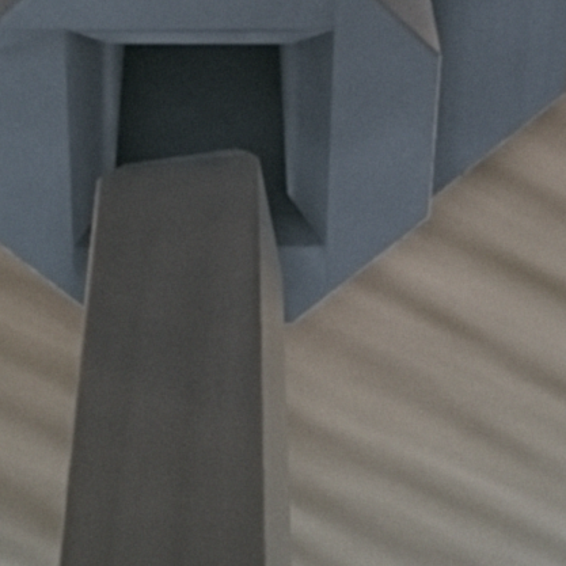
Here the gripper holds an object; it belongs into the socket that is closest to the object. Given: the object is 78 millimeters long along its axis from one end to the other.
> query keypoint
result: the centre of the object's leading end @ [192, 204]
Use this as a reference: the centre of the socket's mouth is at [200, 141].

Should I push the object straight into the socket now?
No. Twist the object 10.3° clockwise, as seen from its back end. Then guide it straight in.

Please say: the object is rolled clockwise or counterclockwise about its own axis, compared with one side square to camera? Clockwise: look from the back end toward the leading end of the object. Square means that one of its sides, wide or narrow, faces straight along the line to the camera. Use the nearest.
counterclockwise
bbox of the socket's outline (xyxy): [76, 38, 322, 238]
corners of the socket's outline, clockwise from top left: [76, 38], [322, 39], [315, 237], [83, 238]
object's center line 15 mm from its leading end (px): [185, 413]
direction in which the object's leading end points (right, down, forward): [-0.07, -0.52, 0.85]
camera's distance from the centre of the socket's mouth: 10.1 cm
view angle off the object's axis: 35.7°
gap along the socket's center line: 5 mm
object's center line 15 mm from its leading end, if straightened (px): [188, 410]
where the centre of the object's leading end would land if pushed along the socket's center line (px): [193, 144]
